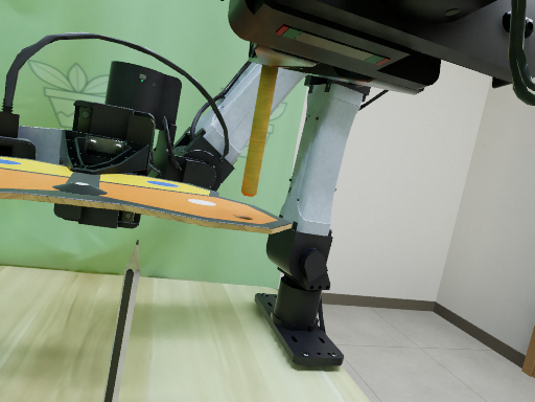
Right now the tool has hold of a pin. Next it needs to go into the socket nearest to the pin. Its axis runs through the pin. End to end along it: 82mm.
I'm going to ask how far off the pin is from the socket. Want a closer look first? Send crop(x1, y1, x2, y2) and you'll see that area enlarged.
crop(180, 130, 310, 260)
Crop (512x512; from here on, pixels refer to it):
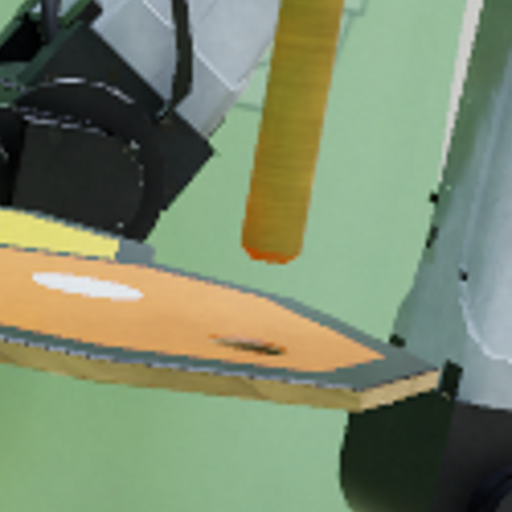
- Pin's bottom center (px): (268, 260)
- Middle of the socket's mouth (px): (247, 345)
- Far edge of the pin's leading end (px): (269, 256)
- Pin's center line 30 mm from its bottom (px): (308, 22)
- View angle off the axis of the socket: 80°
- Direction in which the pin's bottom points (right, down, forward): [-0.17, 0.98, 0.12]
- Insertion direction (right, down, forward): [-0.19, 0.98, 0.12]
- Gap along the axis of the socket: 11.4 mm
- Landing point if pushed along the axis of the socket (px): (252, 348)
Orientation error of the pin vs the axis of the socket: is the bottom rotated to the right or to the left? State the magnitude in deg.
Right, 1°
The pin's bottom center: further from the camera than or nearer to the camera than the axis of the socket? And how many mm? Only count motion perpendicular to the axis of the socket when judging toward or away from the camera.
Hard to tell from this view: probably between 9.0 mm nearer and 4.0 mm further. A closer look or another angle would help.
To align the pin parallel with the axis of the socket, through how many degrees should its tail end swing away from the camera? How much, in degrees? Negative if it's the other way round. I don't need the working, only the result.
0
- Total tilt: 1°
